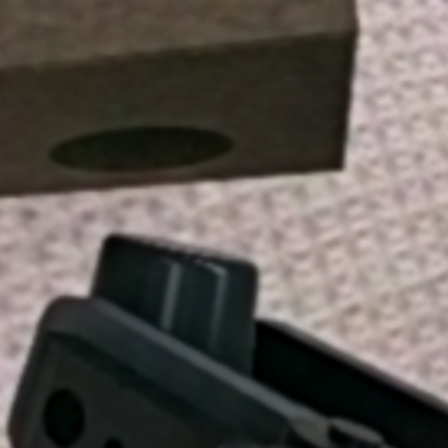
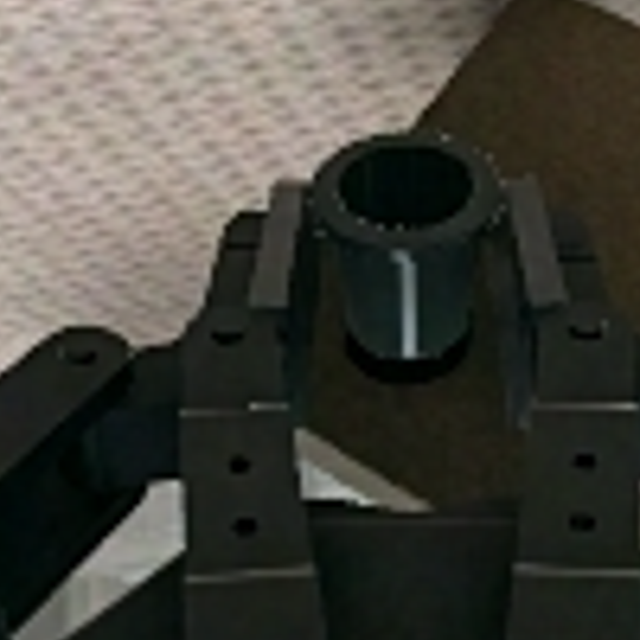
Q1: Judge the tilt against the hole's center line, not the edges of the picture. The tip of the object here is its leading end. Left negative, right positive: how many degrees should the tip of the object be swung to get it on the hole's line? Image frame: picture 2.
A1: -2°

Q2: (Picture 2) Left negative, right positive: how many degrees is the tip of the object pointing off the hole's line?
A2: 2°

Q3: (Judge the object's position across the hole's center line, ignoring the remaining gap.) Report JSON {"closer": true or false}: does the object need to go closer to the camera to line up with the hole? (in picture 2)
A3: {"closer": false}

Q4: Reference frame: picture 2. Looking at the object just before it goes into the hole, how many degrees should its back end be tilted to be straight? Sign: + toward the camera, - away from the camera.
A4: +20°
